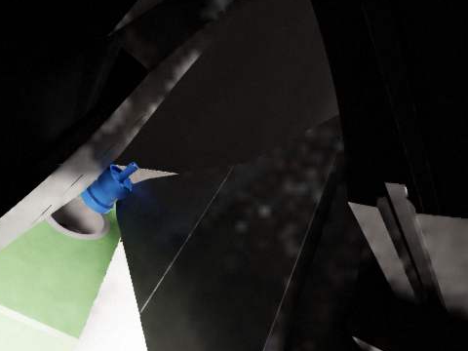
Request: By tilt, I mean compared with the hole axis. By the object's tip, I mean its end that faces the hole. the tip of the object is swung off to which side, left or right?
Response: left

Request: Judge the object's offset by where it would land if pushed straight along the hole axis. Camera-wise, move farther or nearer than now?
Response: Nearer

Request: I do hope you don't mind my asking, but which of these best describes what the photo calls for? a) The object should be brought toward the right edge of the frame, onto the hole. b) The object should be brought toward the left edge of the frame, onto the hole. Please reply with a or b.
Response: b

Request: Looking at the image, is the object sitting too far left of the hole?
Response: No
